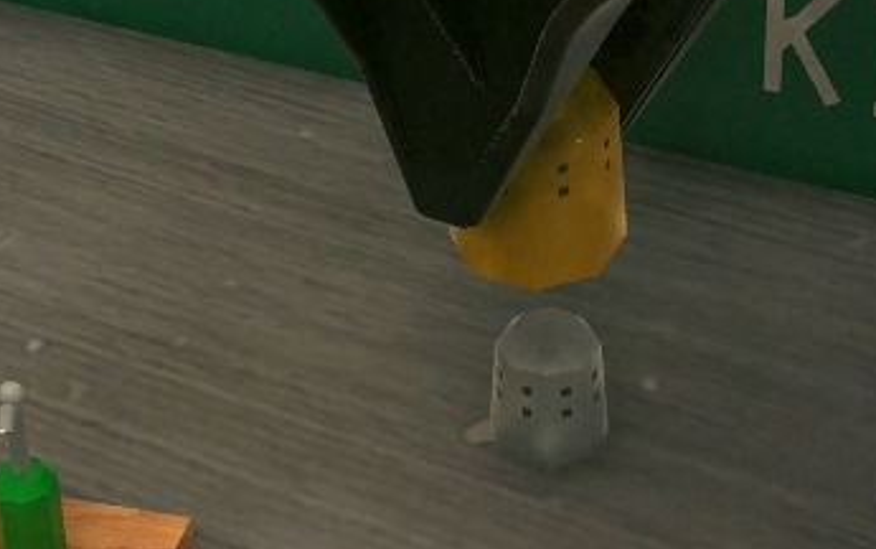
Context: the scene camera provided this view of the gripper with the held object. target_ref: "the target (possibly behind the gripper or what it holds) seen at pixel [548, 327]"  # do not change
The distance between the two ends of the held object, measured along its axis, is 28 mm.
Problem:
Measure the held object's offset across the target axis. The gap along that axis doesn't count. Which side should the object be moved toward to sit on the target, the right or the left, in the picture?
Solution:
right
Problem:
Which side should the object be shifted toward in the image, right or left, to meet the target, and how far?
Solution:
Right, 1 mm
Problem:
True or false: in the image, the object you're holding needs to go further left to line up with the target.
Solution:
False
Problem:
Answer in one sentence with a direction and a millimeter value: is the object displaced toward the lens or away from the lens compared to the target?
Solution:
It is displaced 1 mm toward the lens.
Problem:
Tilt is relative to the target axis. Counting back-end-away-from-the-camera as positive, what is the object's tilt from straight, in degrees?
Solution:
-4 degrees
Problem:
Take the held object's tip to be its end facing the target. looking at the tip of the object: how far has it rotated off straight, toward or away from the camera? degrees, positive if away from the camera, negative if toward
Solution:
+4°
